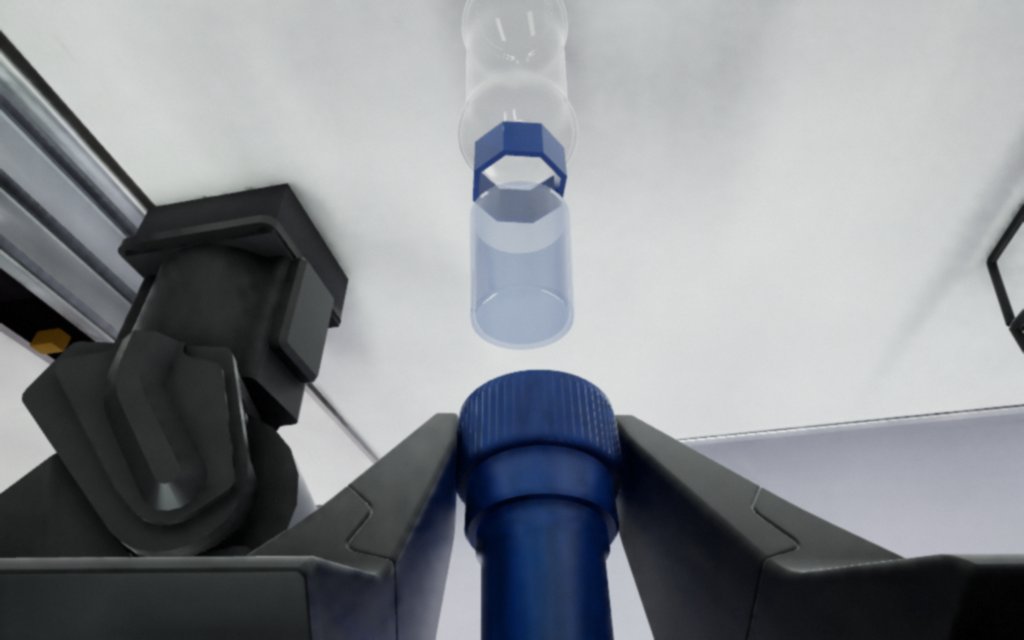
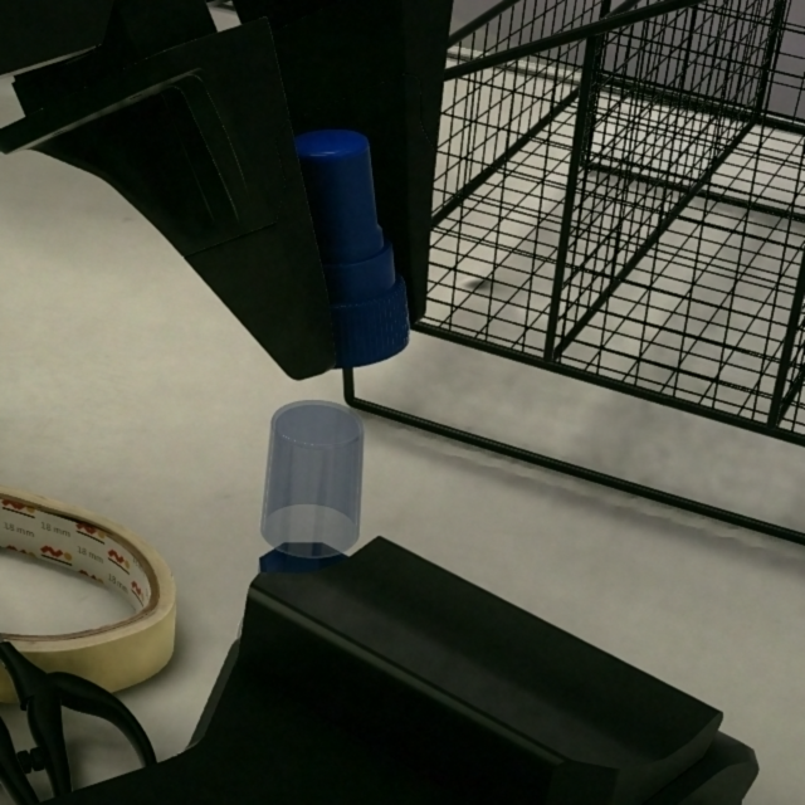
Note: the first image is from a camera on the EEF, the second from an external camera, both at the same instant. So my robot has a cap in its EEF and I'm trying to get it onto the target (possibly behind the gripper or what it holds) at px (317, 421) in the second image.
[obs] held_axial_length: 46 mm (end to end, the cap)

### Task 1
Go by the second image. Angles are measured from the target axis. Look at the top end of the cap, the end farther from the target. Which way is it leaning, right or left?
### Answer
Left

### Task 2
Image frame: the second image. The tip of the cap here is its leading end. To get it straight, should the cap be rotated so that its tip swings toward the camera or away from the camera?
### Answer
Away from the camera

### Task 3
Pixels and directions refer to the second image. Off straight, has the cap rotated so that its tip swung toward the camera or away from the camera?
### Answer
Toward the camera

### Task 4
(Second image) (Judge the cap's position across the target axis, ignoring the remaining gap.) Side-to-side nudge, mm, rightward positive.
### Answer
-4.5 mm

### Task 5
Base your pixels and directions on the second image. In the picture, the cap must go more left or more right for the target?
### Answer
More left
